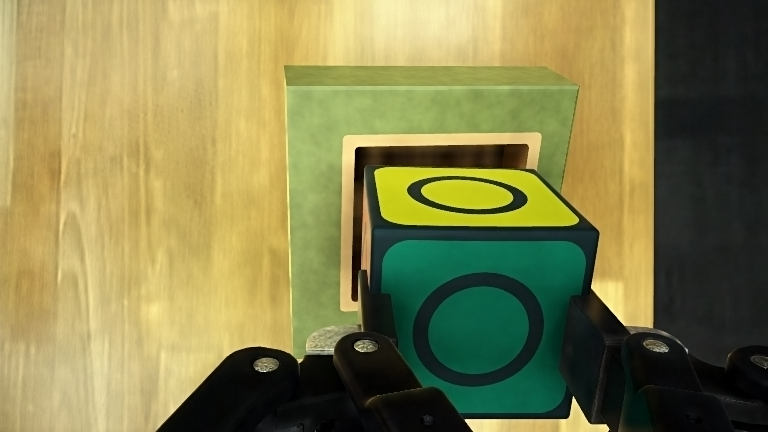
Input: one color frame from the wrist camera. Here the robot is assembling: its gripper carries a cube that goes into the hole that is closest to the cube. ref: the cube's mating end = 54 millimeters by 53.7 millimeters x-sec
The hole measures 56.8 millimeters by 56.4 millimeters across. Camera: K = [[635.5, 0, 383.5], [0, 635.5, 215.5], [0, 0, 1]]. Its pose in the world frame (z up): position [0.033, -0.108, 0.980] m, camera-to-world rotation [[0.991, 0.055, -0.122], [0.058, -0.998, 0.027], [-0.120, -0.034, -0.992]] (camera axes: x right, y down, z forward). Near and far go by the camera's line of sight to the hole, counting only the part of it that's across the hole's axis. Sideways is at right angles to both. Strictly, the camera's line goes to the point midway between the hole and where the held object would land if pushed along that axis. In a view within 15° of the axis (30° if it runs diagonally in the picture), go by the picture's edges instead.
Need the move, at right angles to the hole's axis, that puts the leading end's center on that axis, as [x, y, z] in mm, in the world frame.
[-0.5, 2.7, 1.6]
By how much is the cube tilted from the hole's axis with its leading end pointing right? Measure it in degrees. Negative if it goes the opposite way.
3
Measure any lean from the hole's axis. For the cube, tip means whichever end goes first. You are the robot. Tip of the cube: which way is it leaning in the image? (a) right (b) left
a
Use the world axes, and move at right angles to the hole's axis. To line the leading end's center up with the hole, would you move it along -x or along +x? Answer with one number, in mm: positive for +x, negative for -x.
-0.5
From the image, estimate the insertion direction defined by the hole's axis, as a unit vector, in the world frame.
[-0.30, 0.44, -0.85]
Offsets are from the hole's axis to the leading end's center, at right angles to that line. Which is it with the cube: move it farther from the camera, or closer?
Move it closer to the camera, 3.1 mm.
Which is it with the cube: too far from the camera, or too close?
Too far from the camera, 3.1 mm.
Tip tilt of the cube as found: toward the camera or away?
As found, the tip is tilted 8° away from the camera.
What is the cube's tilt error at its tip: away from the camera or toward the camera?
The tip is off by 8° away from the camera.
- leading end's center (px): [444, 245]
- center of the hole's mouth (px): [437, 225]
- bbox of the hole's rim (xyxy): [351, 143, 530, 302]
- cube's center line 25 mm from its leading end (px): [457, 278]
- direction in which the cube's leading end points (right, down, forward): [-0.06, -0.34, 0.94]
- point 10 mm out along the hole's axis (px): [445, 239]
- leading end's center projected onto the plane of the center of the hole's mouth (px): [438, 234]
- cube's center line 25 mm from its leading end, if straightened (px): [466, 286]
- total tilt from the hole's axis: 9°
